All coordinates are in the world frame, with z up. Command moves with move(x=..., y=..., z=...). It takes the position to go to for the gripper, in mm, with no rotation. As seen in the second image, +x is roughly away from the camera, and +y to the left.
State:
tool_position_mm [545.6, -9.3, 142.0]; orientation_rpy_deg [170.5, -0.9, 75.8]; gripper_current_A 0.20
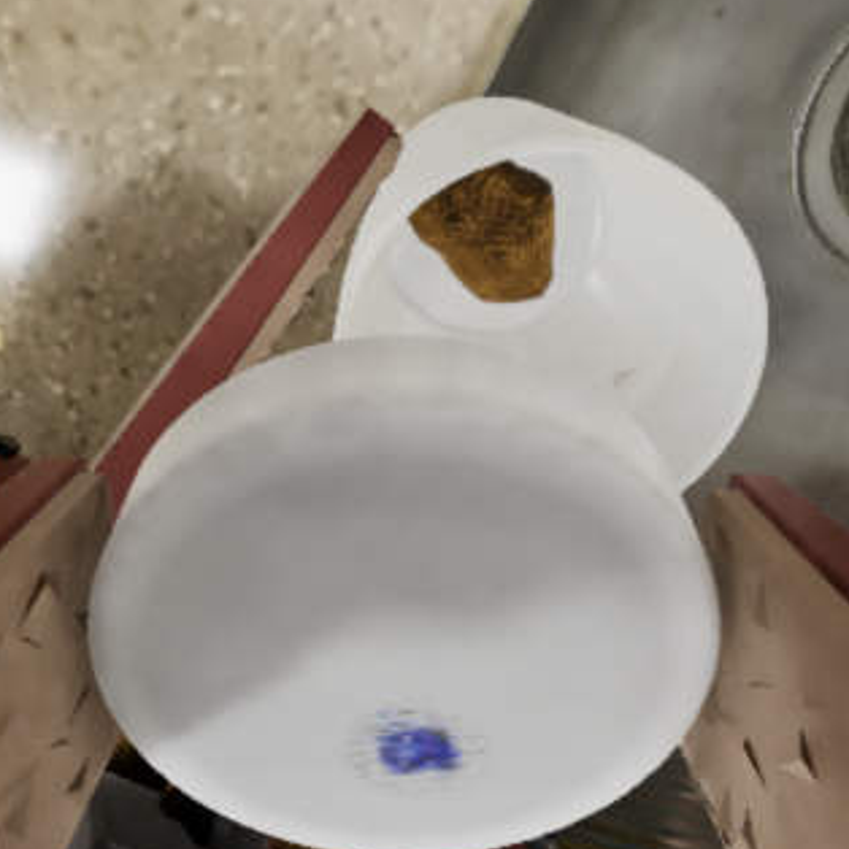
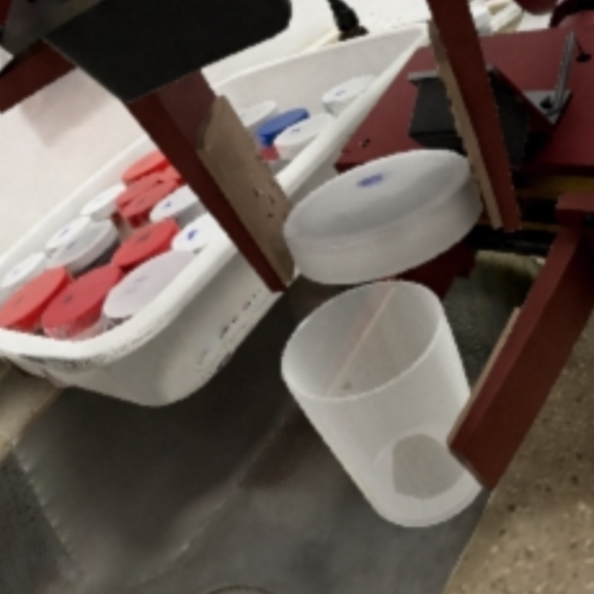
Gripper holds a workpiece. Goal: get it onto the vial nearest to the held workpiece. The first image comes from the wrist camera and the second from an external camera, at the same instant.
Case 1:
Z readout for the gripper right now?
142.0 mm
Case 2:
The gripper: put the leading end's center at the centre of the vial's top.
move(x=538.2, y=6.2, z=123.8)
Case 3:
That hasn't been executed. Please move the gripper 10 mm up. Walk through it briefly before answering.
Now at [545.6, -9.3, 142.0]
Move by [0.0, 0.0, 10.0]
x: 545.6 + 0.0 = 545.6
y: -9.3 + 0.0 = -9.3
z: 142.0 + 10.0 = 152.0
=> move(x=545.6, y=-9.3, z=152.0)
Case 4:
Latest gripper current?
0.20 A
